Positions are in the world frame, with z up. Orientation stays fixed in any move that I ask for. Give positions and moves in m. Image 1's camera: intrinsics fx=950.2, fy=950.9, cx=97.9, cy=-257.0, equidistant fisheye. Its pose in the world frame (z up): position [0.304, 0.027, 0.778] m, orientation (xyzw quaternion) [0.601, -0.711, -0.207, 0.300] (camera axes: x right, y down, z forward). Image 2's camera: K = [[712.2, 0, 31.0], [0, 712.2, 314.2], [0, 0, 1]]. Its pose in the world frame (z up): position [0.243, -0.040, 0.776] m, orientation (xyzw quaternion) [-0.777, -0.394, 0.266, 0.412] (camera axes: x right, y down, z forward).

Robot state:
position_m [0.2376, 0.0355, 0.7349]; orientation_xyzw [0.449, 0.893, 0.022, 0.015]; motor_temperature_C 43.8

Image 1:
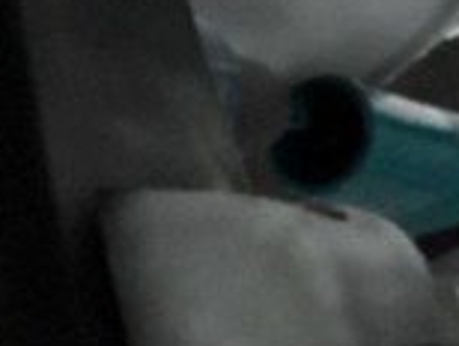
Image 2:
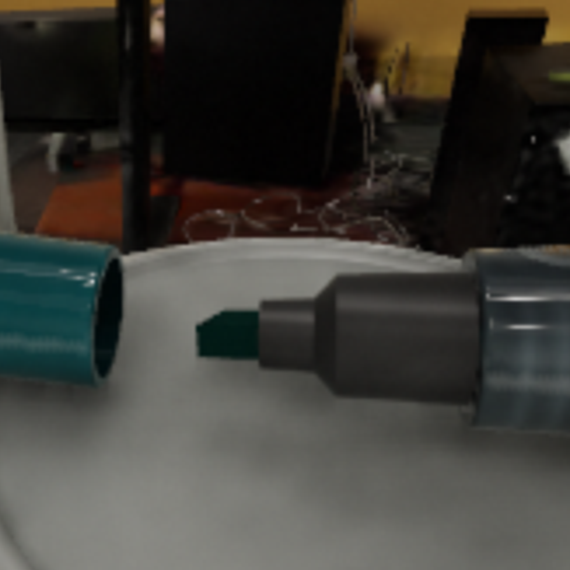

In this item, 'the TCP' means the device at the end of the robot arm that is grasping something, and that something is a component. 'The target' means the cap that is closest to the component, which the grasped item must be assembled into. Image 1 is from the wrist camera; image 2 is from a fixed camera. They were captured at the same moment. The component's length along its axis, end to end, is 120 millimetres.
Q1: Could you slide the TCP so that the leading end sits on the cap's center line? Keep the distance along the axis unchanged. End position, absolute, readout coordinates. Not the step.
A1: [0.2358, 0.0378, 0.7340]
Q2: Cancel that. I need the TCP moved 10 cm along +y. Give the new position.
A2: [0.2376, 0.1355, 0.7349]
